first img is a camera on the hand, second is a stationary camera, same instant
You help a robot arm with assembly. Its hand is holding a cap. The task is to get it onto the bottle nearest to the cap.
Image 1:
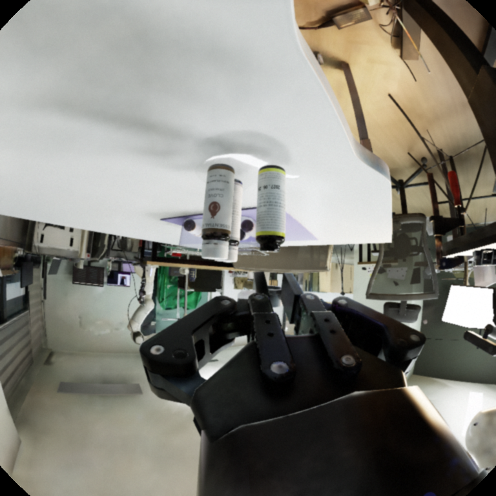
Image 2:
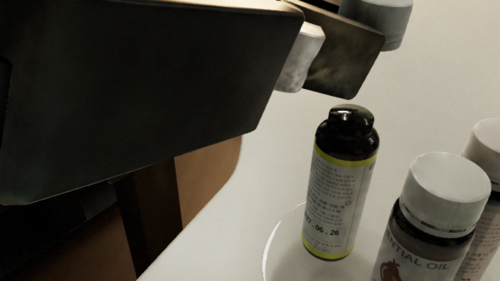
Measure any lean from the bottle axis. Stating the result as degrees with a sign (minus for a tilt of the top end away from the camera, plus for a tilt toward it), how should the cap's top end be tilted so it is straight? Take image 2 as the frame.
+4°
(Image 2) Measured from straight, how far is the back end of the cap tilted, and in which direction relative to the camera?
4°, away from the camera
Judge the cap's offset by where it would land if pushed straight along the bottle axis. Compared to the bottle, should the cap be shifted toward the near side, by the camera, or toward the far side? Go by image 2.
Toward the near side, 2.5 mm.
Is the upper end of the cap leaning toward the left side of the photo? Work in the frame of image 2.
No
